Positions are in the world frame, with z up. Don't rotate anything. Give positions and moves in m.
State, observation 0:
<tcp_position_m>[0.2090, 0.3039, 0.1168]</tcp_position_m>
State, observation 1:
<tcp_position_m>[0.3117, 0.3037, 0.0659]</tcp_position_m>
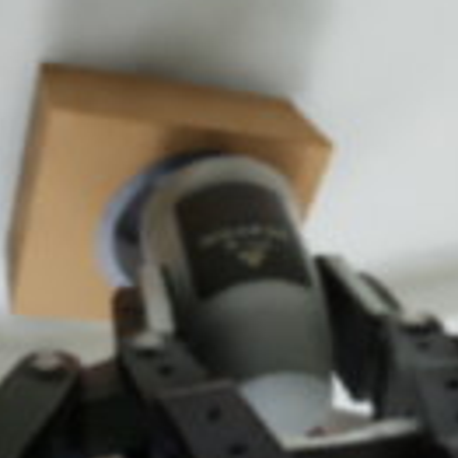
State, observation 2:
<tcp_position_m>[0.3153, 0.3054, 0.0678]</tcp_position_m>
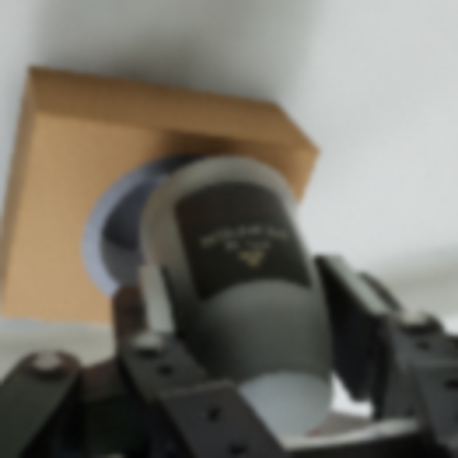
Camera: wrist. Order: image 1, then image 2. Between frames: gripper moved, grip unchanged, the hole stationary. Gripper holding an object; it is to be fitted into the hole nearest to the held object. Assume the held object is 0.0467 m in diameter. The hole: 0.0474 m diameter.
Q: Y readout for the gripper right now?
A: 0.3054
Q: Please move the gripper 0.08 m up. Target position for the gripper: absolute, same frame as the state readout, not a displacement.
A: [0.3153, 0.3054, 0.1478]
